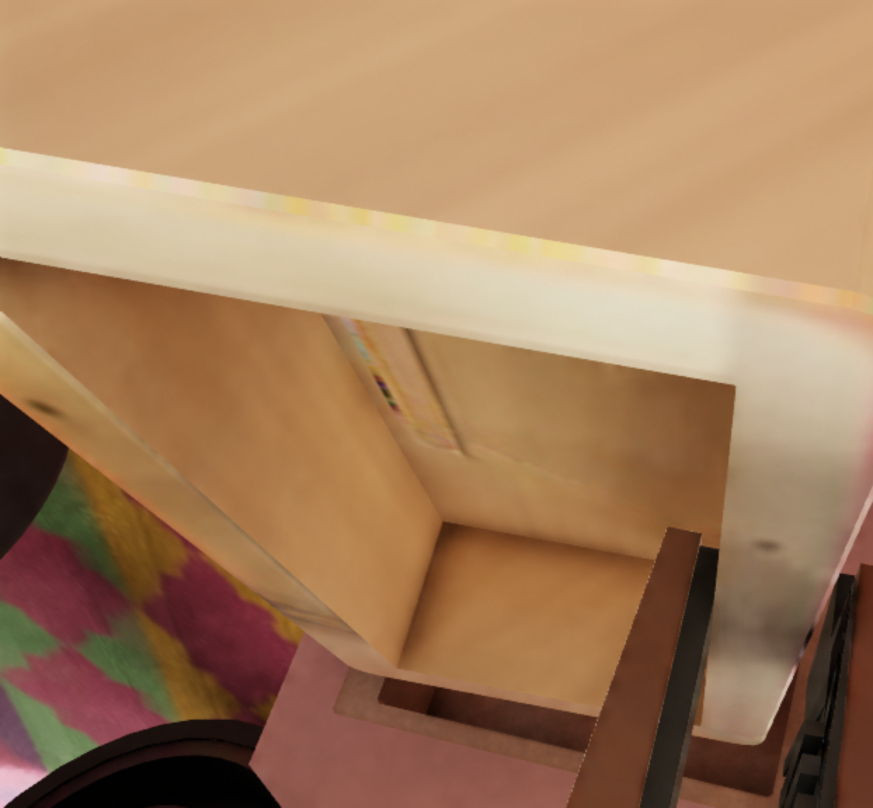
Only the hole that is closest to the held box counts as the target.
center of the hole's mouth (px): (593, 652)
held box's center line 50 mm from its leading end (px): (549, 540)
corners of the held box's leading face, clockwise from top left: (418, 505), (777, 571), (749, 746), (363, 673)
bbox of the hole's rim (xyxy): [375, 528, 812, 798]
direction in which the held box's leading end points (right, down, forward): [-0.03, 0.44, 0.90]
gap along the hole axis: 12 mm
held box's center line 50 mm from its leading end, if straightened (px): (504, 532)
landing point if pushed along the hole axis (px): (589, 636)

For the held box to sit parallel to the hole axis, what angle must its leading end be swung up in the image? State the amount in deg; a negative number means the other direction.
-2

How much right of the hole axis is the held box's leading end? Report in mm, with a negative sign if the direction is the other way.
-1

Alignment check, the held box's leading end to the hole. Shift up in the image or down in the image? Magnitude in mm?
down, 3 mm

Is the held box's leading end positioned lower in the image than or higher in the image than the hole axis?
higher

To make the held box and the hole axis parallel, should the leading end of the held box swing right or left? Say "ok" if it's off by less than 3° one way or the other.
right

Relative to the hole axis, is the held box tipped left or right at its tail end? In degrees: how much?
right, 9°

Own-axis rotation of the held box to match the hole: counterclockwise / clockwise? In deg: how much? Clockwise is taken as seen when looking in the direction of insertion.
clockwise, 4°

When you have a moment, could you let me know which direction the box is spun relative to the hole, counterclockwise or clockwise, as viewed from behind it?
Counterclockwise
